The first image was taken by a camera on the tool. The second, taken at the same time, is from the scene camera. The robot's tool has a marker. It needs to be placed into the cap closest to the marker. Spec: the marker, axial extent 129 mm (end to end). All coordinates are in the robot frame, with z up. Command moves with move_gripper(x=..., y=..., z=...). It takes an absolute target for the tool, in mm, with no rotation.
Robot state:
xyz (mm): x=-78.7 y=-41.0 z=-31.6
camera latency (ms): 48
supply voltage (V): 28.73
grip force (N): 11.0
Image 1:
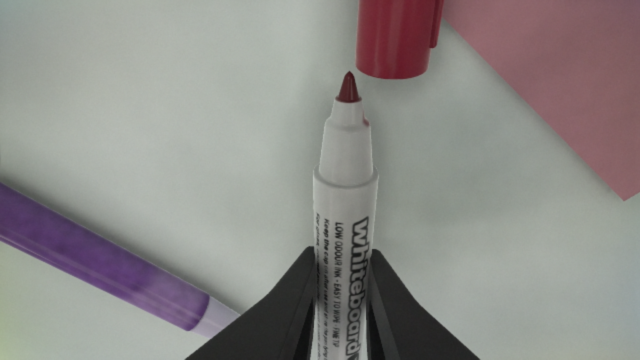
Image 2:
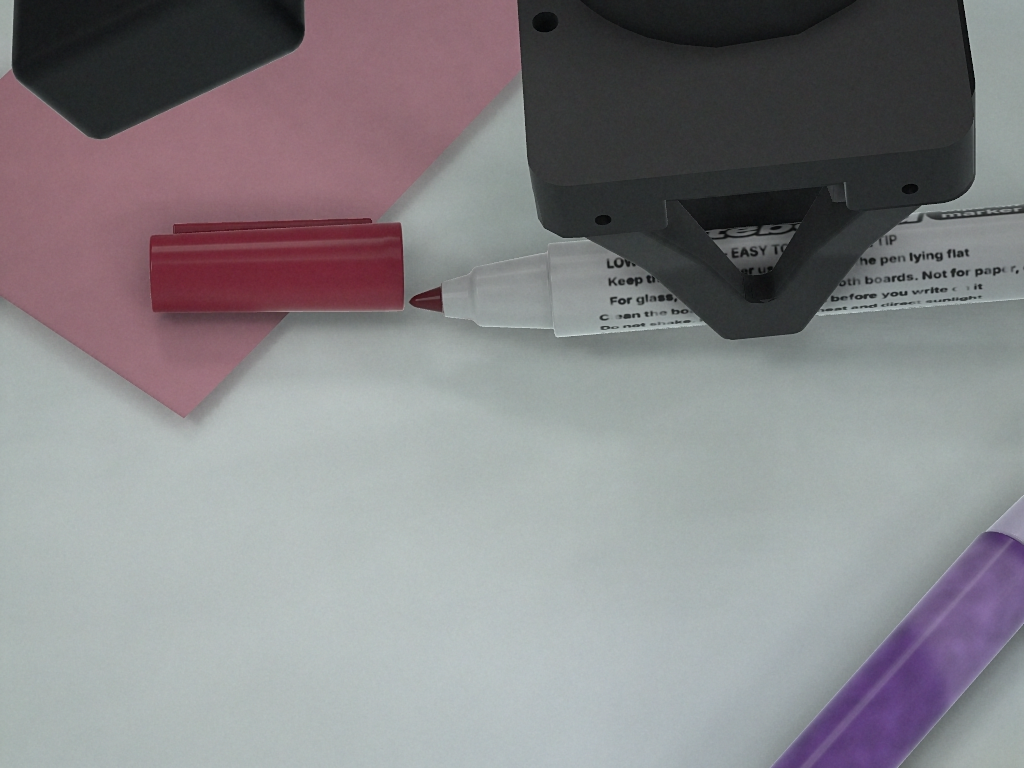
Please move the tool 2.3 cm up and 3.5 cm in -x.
move_gripper(x=-113.7, y=-41.0, z=-8.6)
